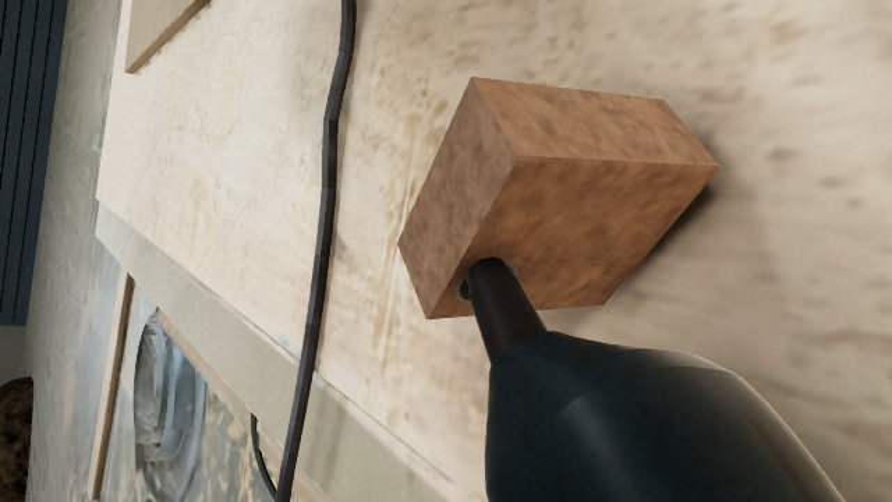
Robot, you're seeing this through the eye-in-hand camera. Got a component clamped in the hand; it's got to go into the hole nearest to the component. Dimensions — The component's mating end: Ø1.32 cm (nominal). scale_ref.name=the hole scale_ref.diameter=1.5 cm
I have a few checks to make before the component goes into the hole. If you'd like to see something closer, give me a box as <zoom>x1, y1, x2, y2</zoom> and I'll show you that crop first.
<zoom>360, 210, 630, 480</zoom>
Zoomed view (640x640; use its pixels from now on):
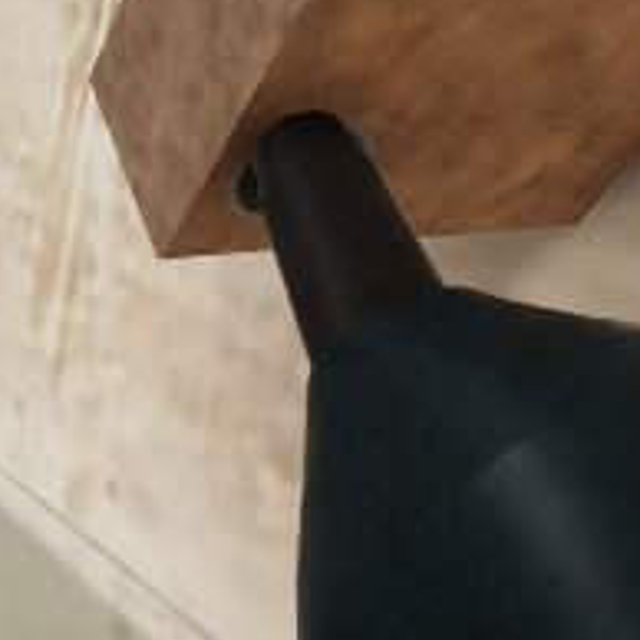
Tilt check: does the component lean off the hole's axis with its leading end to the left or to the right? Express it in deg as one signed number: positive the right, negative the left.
+1
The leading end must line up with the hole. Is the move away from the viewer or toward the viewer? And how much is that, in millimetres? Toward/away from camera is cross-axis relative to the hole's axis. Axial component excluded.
Away, 6.3 mm
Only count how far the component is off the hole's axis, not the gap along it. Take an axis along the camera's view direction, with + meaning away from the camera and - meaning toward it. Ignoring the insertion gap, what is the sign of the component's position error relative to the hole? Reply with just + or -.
-
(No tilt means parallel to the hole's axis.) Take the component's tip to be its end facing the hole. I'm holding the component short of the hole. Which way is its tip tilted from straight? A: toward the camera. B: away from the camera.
B
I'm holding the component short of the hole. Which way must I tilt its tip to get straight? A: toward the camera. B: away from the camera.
A
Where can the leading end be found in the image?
x=298, y=143
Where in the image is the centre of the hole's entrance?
x=300, y=172
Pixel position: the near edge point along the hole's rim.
x=284, y=138
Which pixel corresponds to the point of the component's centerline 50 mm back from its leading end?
x=495, y=594
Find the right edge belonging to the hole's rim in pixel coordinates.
x=365, y=142
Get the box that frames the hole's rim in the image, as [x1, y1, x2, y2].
[235, 127, 364, 215]
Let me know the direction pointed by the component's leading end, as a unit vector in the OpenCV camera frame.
[-0.28, -0.71, 0.64]
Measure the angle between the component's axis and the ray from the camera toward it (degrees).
53°
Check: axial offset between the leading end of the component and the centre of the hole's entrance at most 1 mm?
Yes
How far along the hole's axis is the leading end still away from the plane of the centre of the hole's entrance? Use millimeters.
0.5 mm
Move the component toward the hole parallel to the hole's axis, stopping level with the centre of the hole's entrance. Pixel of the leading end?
x=297, y=139
